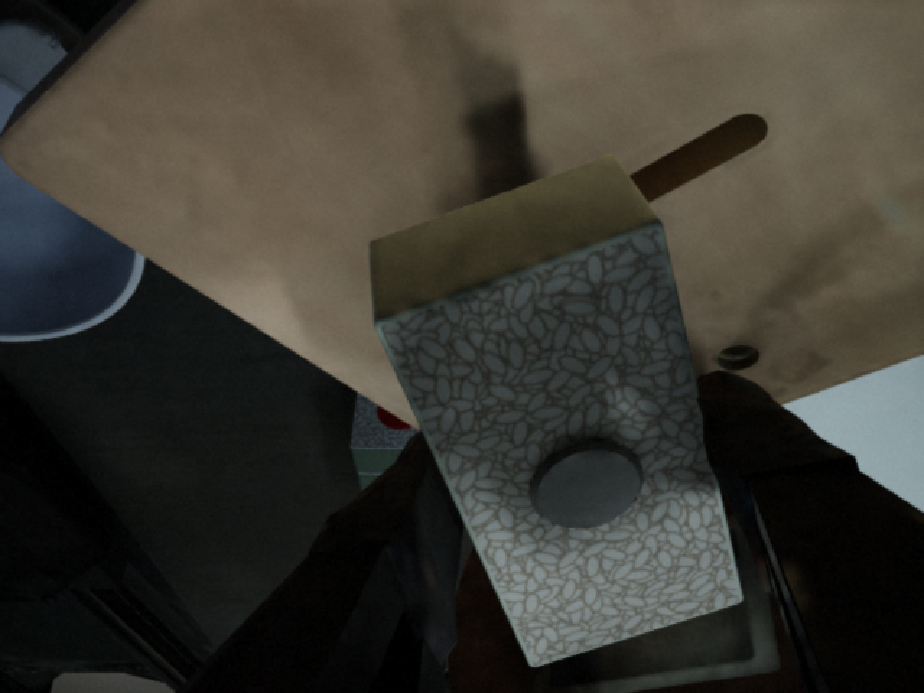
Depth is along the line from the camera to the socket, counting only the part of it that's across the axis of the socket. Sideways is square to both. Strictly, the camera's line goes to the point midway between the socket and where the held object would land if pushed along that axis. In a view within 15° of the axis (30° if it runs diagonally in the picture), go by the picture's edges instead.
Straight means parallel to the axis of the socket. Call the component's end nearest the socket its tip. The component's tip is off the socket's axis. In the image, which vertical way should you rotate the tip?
Up
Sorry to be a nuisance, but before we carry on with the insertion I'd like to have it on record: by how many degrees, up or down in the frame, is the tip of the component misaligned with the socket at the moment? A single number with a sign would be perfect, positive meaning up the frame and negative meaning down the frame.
-19.2°
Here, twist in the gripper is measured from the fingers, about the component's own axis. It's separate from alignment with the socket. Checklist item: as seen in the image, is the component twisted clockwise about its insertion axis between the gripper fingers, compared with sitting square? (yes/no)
No
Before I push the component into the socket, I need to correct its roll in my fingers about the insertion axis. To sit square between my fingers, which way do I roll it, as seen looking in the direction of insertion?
Clockwise
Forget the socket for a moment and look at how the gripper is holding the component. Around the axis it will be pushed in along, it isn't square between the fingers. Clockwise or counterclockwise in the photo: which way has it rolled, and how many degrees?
counterclockwise, 13.1 degrees
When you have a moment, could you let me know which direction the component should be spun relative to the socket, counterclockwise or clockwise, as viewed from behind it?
Clockwise
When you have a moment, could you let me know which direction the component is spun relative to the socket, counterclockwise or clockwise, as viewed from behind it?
Counterclockwise
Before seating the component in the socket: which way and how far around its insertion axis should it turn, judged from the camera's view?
clockwise 16.8°
